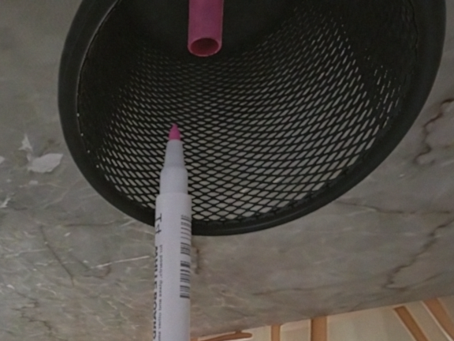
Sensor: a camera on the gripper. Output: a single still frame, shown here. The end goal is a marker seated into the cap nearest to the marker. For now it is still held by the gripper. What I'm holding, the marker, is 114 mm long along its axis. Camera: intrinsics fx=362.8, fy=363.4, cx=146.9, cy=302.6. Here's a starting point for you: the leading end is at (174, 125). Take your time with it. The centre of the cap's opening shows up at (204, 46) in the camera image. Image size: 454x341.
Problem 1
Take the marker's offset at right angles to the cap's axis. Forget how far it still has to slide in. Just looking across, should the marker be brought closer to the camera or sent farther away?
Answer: farther away
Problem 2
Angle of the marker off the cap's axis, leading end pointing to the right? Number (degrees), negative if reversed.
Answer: -1
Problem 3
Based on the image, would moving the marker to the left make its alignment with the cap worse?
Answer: Yes
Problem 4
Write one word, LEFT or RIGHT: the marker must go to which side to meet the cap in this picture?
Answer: RIGHT
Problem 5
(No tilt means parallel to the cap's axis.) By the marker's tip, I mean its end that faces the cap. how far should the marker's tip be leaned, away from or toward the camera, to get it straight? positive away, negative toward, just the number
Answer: -11°
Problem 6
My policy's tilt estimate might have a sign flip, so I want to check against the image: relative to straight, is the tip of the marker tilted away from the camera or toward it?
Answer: The tip is tilted away from the camera.
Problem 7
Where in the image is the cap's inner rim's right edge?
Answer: (218, 46)
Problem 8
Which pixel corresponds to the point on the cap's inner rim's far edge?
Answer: (203, 55)
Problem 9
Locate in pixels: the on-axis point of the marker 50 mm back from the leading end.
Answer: (172, 281)
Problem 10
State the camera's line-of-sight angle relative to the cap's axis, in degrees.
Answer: 60°
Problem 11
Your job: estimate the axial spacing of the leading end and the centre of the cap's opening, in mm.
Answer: 27.6 mm
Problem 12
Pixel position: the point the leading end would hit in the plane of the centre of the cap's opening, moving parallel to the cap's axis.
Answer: (178, 31)
